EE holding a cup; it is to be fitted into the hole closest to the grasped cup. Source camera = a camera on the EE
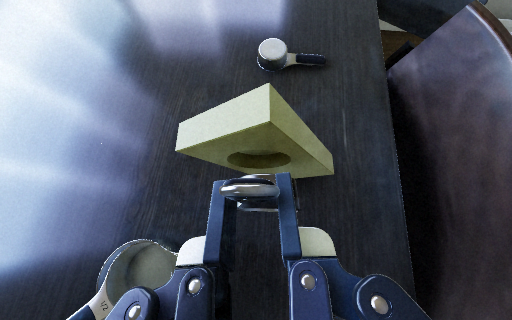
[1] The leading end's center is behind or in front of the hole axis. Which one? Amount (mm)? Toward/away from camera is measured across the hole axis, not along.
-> Hard to tell from this view: somewhere between 7.0 mm in front and 8.0 mm behind. I'd look again from closer, or from another side.
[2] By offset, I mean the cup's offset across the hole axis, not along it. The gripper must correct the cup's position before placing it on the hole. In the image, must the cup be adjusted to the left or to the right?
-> To the left
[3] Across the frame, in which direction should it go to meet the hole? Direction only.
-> left
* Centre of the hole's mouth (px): (258, 160)
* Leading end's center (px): (264, 180)
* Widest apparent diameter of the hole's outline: 65 px
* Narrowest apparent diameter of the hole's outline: 19 px
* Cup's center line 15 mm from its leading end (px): (264, 196)
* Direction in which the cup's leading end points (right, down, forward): [0.02, -0.95, 0.31]
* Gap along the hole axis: 20.0 mm
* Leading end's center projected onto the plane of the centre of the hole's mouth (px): (264, 159)
